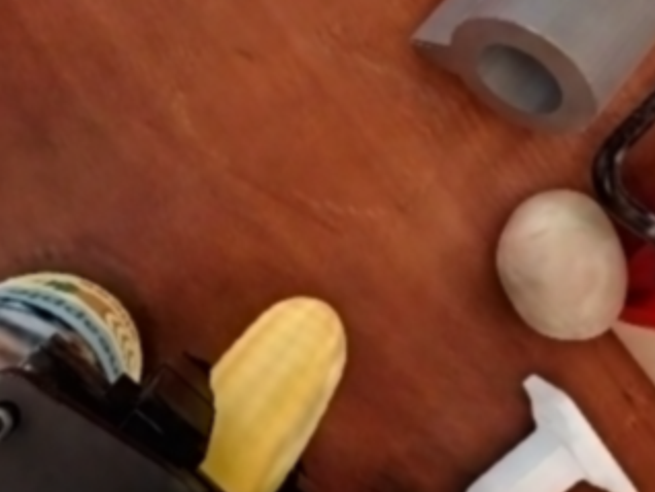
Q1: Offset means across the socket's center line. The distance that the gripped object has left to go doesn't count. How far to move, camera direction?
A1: 3 mm away from the camera.
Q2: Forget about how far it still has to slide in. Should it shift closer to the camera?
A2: No
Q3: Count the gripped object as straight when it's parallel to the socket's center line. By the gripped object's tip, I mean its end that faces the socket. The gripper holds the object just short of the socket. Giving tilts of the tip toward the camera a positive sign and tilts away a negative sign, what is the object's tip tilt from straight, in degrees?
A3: -21°
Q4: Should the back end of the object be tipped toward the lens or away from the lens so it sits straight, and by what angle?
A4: Away from the lens, 21°
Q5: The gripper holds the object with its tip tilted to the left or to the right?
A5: The tip is tilted to the left.
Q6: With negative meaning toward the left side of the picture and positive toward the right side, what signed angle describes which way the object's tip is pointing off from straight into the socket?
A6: -4°
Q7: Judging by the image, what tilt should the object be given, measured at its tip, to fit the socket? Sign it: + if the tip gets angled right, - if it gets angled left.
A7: 4°
